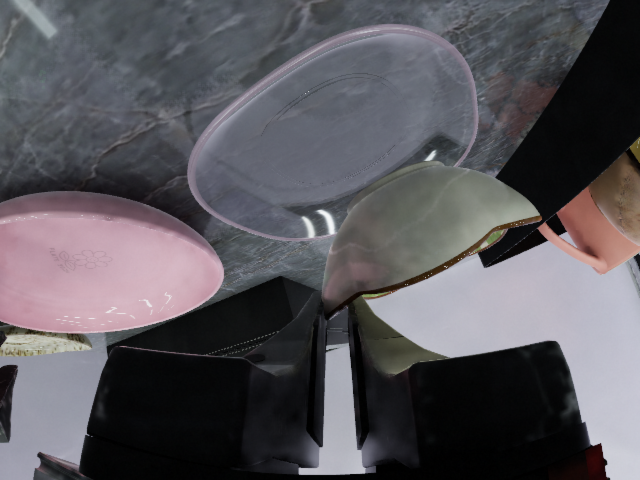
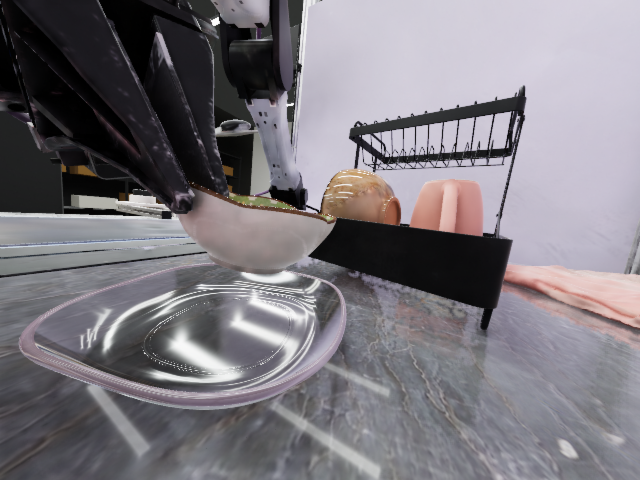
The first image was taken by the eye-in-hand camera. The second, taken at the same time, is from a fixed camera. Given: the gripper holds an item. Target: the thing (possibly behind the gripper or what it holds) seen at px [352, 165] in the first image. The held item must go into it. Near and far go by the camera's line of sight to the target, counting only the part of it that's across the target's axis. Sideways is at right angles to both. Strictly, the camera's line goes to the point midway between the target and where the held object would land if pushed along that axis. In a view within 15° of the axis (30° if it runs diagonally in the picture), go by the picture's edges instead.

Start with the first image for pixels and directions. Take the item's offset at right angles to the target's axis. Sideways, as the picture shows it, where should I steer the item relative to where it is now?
Further left
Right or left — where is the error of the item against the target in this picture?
Right
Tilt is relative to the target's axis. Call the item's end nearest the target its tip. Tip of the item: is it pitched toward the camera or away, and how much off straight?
Toward, 9.3°
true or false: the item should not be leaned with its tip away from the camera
false
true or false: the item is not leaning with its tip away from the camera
true
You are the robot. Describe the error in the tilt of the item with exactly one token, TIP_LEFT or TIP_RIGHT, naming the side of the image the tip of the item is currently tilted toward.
TIP_LEFT
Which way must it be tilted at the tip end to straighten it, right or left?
right
